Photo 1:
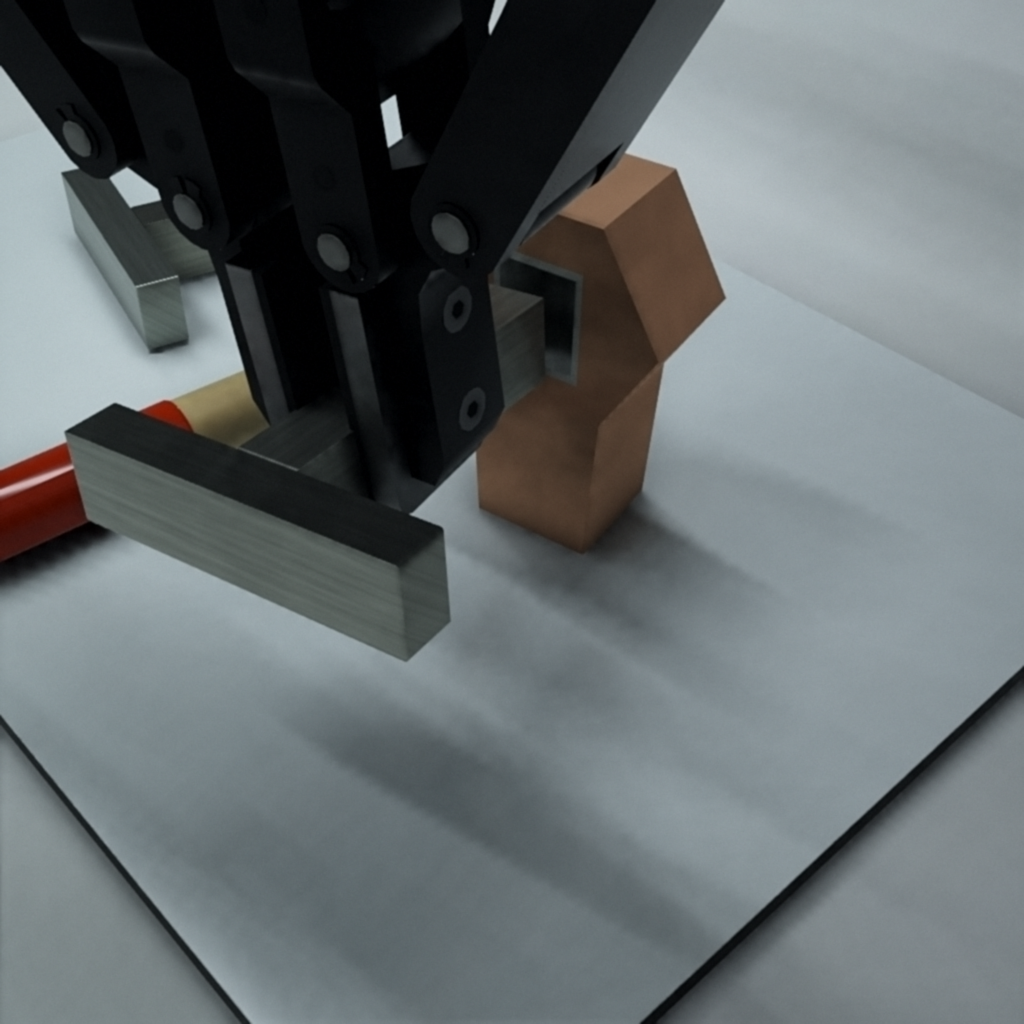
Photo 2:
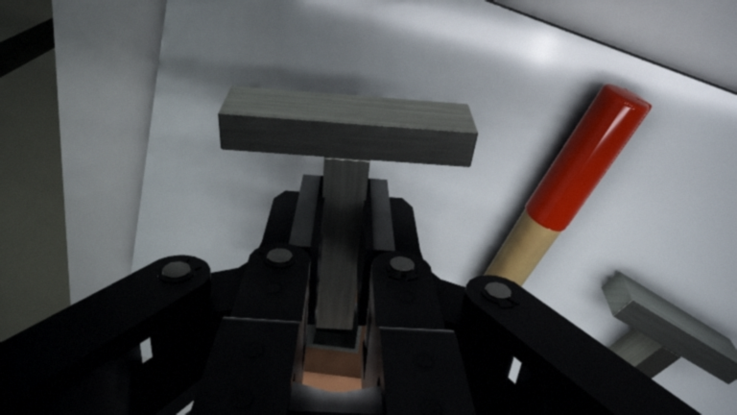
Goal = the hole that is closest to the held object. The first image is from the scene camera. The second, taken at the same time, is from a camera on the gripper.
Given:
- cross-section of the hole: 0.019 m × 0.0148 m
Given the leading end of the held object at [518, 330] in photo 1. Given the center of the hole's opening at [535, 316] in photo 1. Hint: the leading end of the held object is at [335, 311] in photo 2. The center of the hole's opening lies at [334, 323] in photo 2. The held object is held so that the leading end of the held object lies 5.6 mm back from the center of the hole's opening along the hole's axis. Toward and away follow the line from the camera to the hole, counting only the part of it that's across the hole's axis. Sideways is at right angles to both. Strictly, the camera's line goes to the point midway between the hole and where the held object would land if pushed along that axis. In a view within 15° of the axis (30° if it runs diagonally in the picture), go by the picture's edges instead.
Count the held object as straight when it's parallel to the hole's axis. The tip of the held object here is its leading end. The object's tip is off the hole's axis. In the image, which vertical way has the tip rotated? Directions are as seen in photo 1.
Down
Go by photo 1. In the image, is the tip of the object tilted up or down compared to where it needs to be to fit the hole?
down
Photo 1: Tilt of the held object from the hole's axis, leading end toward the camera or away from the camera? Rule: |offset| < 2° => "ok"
Away
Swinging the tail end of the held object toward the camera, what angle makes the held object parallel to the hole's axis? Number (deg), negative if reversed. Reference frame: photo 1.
-2.6
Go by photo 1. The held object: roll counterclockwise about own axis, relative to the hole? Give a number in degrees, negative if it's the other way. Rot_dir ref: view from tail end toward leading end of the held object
+6.1
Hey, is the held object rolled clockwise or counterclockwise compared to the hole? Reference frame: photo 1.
Counterclockwise
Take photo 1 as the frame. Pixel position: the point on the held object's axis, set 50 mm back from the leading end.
[320, 472]
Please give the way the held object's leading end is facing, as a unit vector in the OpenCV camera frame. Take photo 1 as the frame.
[0.56, -0.49, 0.67]
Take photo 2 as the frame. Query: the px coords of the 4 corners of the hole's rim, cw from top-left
[316, 301], [361, 306], [354, 348], [306, 342]
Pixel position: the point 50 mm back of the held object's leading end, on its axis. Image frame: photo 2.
[345, 175]
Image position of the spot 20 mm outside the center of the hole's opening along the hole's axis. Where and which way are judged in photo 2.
[337, 274]
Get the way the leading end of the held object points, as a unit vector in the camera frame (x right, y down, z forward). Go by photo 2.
[-0.09, 0.80, 0.59]
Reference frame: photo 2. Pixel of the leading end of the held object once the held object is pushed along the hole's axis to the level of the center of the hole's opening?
[334, 324]
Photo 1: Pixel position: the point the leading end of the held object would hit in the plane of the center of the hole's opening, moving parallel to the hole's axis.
[536, 315]
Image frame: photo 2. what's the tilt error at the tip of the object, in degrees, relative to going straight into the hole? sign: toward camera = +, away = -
-4.2°
